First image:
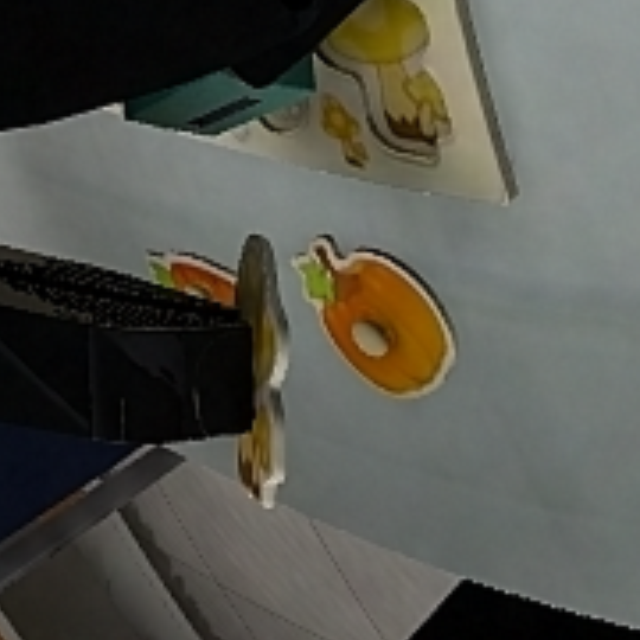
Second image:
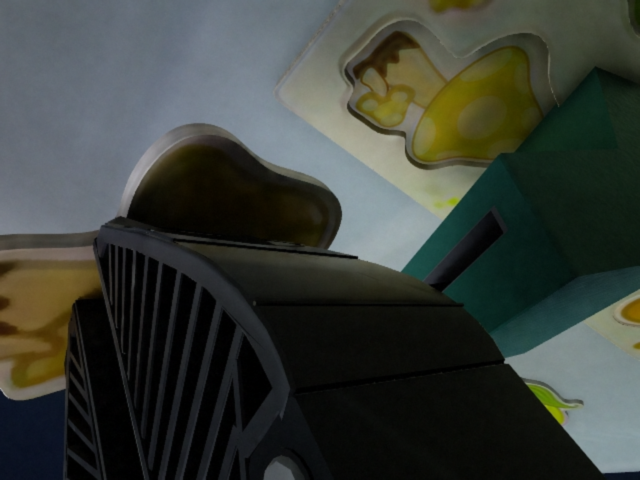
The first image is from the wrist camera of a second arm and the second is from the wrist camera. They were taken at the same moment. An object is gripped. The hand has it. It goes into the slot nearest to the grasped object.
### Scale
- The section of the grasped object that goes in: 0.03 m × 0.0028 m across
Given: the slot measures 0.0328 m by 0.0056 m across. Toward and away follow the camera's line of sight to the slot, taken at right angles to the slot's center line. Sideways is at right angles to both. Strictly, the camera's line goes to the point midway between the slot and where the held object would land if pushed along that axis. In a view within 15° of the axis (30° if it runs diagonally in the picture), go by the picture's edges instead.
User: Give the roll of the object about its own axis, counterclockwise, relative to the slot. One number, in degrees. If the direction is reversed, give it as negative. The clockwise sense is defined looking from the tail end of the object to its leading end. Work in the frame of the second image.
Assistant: 12
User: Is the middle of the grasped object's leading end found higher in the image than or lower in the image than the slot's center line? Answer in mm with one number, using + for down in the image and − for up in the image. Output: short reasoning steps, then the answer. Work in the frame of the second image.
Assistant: Leading end at [338, 214], slot at [455, 263]
Gap along the axis ≈ 28.4 mm
Pushed straight in, it lands at [456, 204]
Its miss has a component of 58.6 px up in the image
Scale that way ≈ 4.52 px/mm
Offset = 58.6 / 4.52 = 13.0 mm
=> -13.0
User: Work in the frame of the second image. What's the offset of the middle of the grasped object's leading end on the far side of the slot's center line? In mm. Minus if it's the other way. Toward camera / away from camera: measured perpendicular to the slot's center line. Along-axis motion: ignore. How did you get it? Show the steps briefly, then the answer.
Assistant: The second image: leading end at [338, 214], slot at [455, 263]
The first image: leading end at [253, 237], slot at [223, 112]
Let g be the gap along the axis, d the offset away from the second image's camera, and s the offset downward in the second image
s ≈ -13.0 mm
In the second image it looks 20.2 mm out along the axis: 0.79 g + 0.61 d + 0.05 s = 20.2
In the first image it looks 30.6 mm out along the axis: 0.97 g - 0.13 d - 0.21 s = 30.6
Solving: g = 28.4 mm, d = -2.6 mm
=> -2.6
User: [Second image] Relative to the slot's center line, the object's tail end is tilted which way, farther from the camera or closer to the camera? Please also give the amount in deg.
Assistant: 0°
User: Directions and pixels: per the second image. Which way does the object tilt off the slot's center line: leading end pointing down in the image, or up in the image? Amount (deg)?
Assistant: 15° up
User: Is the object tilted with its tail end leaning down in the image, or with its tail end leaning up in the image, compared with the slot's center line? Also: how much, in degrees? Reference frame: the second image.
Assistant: 15° down
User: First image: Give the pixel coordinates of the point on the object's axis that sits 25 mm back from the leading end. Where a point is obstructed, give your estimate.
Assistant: [255, 332]
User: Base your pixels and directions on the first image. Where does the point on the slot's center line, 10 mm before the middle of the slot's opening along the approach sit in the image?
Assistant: [226, 153]
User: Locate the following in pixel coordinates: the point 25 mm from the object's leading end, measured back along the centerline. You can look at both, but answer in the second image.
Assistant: [218, 260]
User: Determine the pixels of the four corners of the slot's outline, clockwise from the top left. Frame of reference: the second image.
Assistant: [490, 209], [503, 233], [427, 305], [418, 285]
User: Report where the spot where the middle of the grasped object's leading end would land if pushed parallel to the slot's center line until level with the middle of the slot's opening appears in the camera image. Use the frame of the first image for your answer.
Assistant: [240, 125]
